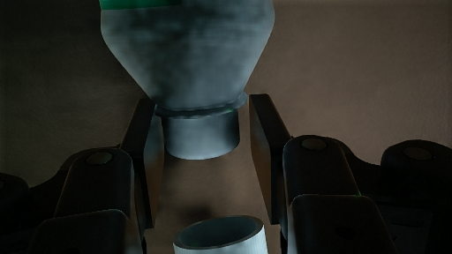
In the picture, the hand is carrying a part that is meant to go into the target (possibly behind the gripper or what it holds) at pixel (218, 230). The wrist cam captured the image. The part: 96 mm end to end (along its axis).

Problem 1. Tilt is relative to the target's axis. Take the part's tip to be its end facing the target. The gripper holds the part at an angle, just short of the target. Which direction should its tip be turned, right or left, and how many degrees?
Right, 3 degrees
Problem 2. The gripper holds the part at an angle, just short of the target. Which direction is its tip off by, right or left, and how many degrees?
Left, 3 degrees
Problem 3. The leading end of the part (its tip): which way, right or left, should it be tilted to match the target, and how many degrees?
Right, 3°
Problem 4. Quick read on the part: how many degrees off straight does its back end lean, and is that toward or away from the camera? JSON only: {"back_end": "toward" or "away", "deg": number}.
{"back_end": "toward", "deg": 18}
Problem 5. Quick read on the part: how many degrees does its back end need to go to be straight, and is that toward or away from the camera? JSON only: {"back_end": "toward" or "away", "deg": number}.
{"back_end": "away", "deg": 18}
